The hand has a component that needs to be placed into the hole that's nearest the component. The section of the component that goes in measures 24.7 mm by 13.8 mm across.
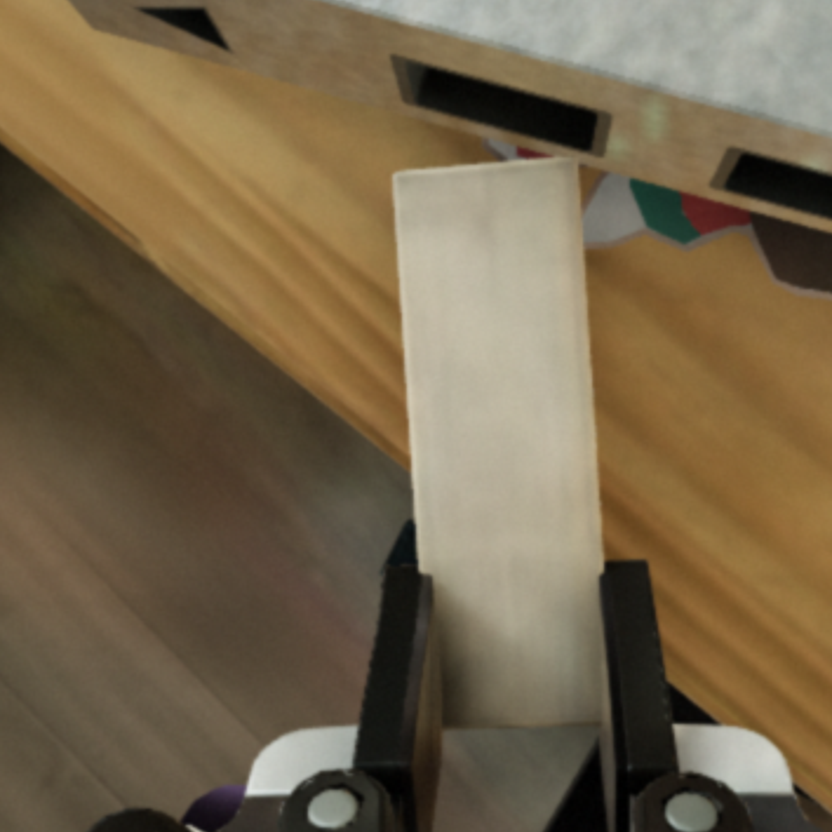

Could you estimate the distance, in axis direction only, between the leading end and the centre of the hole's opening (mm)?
9.3 mm
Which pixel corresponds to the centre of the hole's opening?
(501, 108)
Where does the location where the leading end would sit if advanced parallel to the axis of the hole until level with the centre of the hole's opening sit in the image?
(507, 109)
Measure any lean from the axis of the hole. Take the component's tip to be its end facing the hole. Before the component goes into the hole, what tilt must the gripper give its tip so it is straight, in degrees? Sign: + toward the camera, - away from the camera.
-4.2°
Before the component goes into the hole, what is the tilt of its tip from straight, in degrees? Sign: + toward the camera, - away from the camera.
+4.2°
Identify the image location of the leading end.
(487, 172)
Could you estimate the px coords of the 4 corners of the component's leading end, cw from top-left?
(391, 170), (577, 153), (577, 174), (406, 189)
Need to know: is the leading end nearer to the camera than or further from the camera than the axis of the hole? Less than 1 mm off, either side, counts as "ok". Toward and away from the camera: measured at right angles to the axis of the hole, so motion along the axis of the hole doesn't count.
ok
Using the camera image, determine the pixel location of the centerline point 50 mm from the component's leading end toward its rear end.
(511, 534)
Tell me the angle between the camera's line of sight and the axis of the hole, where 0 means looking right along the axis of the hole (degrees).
70.7°
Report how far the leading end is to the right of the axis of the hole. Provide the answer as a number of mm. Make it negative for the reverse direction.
0.8
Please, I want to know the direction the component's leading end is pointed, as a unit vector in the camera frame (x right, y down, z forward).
[-0.07, -1.00, -0.01]
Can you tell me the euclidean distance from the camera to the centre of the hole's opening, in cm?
16.7 cm
